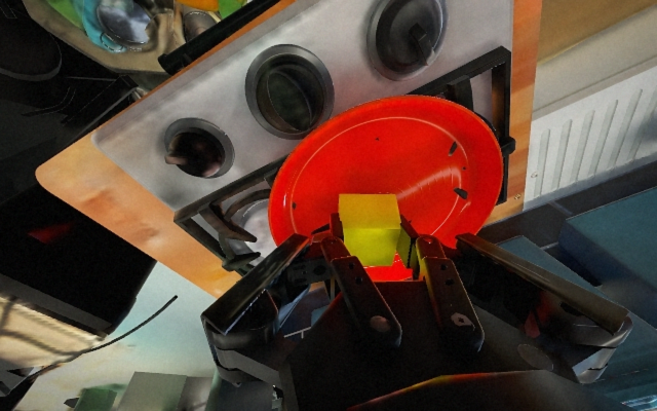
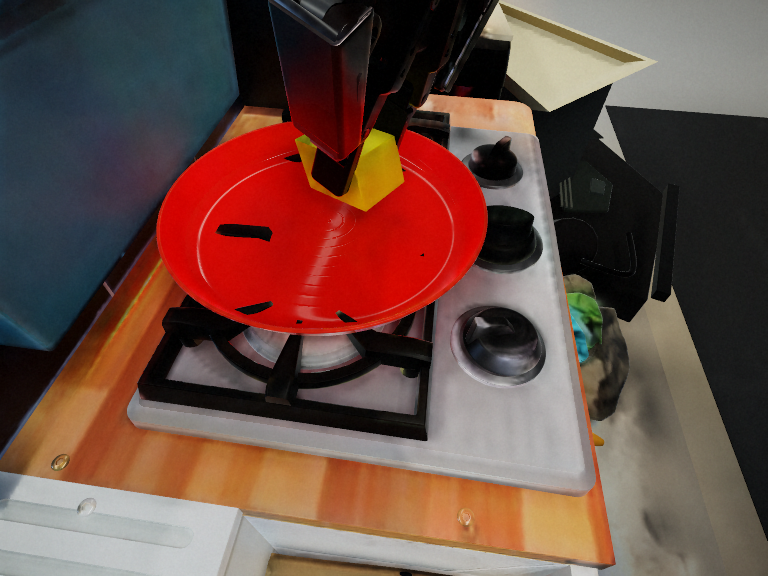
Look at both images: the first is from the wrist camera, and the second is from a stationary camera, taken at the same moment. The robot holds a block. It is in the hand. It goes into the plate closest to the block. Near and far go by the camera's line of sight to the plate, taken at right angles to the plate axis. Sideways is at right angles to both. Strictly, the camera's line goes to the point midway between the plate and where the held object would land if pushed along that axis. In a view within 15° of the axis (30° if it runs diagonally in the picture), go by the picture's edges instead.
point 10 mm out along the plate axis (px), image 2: (325, 185)
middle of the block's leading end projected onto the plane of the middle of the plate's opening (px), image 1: (363, 212)
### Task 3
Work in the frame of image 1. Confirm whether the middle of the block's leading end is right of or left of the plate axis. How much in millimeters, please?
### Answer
left, 13 mm
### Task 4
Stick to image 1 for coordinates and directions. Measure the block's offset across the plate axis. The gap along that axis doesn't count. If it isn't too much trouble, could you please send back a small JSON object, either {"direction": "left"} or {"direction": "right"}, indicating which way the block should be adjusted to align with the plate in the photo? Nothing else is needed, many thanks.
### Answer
{"direction": "right"}
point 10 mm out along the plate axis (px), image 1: (389, 228)
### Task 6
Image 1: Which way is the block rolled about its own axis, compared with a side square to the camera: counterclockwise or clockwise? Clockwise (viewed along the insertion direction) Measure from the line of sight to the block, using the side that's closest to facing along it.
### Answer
clockwise
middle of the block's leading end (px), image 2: (358, 184)
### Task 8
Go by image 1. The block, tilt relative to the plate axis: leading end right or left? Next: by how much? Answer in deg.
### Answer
right, 6 degrees
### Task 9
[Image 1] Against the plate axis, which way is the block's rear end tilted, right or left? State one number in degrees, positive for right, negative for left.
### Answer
-6
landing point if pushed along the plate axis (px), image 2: (358, 188)
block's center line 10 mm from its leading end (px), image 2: (358, 169)
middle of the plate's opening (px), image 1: (385, 219)
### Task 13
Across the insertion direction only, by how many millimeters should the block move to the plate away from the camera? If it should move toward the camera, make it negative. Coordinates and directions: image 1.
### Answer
+16 mm
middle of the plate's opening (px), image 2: (326, 199)
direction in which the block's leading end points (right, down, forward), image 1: [0.00, -0.62, 0.79]
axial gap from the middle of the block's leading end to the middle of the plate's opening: 3 mm
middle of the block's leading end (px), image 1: (364, 214)
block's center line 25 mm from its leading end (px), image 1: (369, 238)
